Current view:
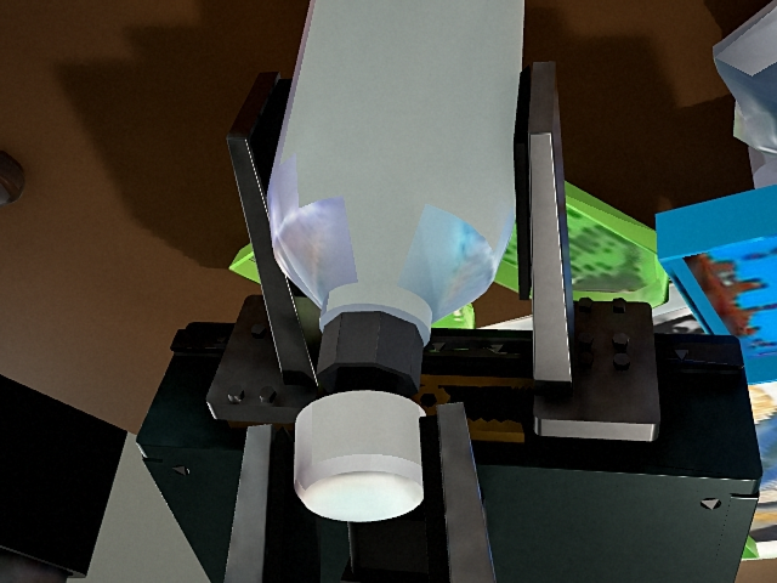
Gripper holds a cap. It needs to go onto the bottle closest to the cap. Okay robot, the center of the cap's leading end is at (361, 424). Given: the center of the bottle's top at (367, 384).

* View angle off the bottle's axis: 66°
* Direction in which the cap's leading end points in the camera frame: [-0.04, -0.79, 0.61]
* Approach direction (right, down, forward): [0.11, -0.85, 0.51]
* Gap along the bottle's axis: 5 mm
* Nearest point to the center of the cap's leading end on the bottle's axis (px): (363, 413)
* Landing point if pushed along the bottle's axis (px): (365, 395)
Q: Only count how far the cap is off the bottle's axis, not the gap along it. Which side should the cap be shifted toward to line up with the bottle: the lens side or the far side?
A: the lens side
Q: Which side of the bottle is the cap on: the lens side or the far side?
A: the far side
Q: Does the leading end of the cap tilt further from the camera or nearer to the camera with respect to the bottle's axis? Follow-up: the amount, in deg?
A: Further, 8°
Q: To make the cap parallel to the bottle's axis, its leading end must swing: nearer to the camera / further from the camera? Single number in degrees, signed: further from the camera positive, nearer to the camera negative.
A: -8
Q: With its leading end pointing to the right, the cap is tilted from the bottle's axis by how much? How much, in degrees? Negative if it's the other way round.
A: -8
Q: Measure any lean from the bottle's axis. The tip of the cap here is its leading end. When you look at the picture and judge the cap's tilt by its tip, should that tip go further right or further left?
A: The tip should go further right.
